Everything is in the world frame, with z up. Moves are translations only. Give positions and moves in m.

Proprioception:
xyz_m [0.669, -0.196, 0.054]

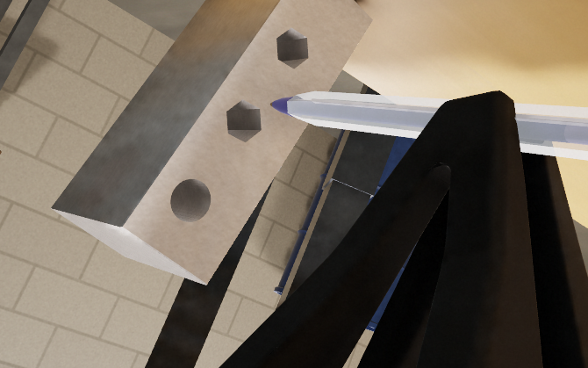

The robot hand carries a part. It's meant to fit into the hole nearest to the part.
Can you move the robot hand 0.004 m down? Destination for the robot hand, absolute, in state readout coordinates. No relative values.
[0.669, -0.196, 0.050]
